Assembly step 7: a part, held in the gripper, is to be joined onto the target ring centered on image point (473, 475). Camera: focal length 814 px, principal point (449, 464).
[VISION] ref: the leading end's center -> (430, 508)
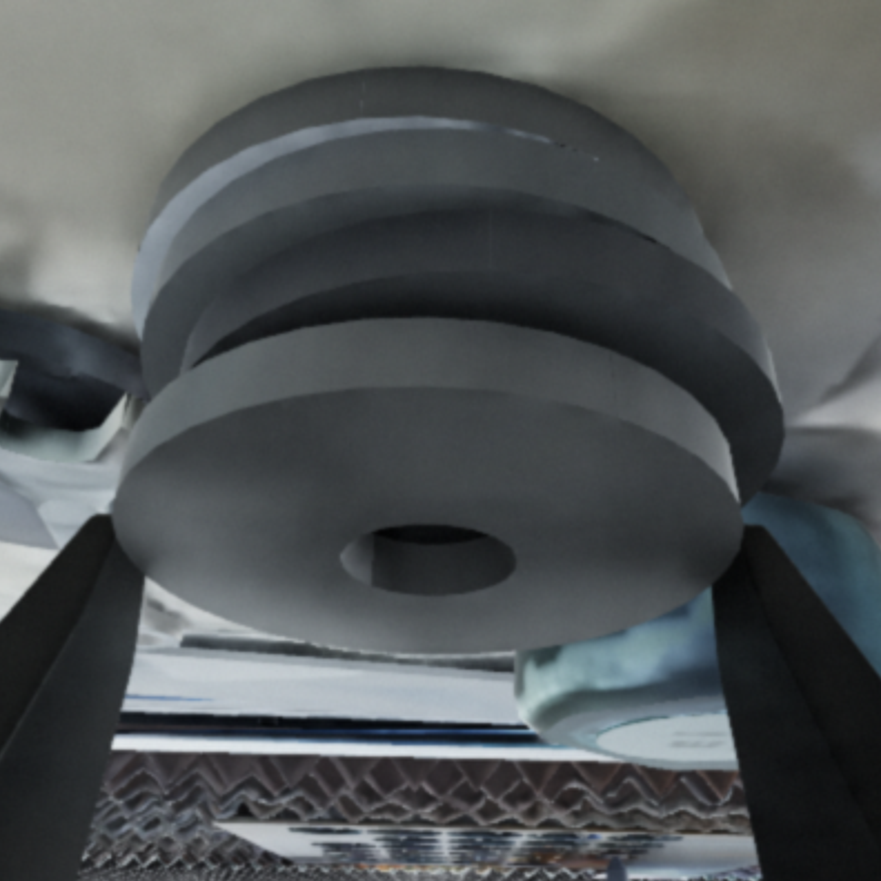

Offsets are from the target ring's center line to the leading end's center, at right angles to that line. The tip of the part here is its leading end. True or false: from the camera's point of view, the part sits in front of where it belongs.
False
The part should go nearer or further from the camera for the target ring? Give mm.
Nearer, 3.2 mm.
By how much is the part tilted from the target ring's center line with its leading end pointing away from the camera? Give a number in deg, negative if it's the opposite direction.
1
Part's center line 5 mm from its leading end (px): (429, 544)
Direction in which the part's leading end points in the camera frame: [0.01, -0.86, 0.51]
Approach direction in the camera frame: [0.02, -0.87, 0.50]
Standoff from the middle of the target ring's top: 3.2 mm
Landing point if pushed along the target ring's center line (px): (431, 486)
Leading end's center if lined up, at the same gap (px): (473, 498)
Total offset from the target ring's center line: 6.3 mm
